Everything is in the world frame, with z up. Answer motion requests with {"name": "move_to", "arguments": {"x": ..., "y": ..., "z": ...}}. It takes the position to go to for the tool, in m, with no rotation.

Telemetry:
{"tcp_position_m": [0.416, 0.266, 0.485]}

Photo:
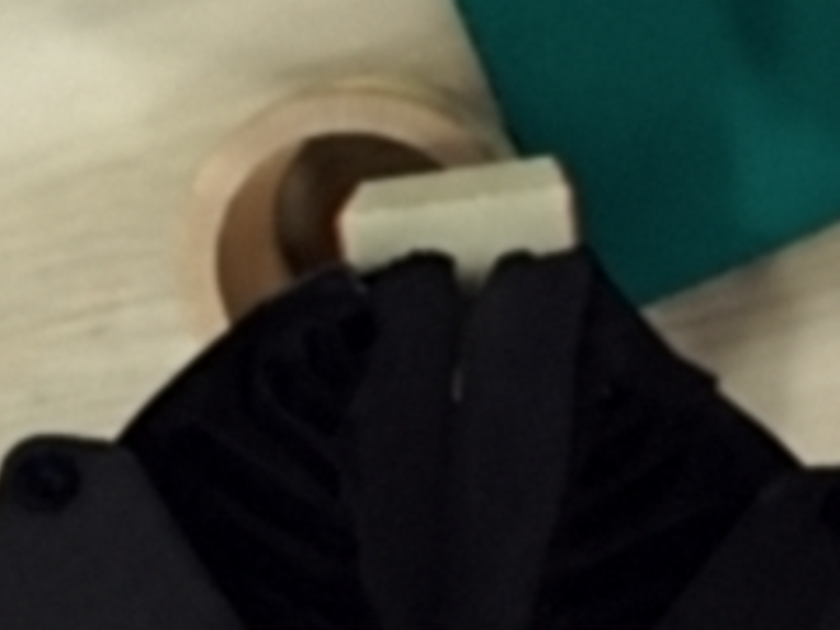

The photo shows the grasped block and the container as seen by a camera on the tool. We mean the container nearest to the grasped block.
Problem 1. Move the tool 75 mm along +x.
{"name": "move_to", "arguments": {"x": 0.491, "y": 0.266, "z": 0.485}}
